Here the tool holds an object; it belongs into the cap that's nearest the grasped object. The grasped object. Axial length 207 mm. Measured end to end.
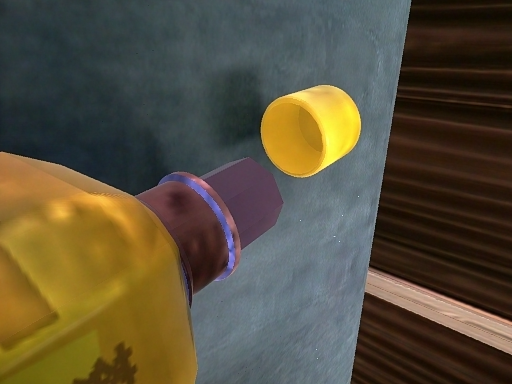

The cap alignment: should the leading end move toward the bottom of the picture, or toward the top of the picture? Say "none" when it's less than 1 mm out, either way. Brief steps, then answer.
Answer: Leading end at (252, 193), cap at (290, 139)
Gap along the axis ≈ 24.8 mm
Pushed straight in, it lands at (298, 167)
Its miss has a component of 28.7 px toward the bottom of the picture
Scale that way ≈ 2.82 px/mm
Offset = 28.7 / 2.82 = 10.2 mm
=> up
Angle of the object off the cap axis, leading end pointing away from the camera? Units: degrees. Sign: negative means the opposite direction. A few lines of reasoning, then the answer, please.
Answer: If it were straight, the object would be seen about 49° from end-on
It's seen about 49° from end-on
Its rear end leans 49 - 49 = 0°
=> 0
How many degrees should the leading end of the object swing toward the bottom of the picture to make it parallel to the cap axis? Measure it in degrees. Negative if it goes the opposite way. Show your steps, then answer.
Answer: Leading end at (252, 193)
50 mm back along its center line: (108, 277)
If it were straight, that would be at (105, 274)
The difference has a component of 4.5 px toward the bottom of the picture
At about 4.42 px/mm, that's 4.5 / 4.42 = 1.0 mm
Its rear end leans asin(1.0 / 50) = 1° that way, so its leading end points toward the top of the picture
=> 1
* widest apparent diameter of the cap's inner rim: 74 px
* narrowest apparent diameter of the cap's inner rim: 56 px
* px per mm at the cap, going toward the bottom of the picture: 2.9
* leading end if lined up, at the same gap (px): (242, 161)
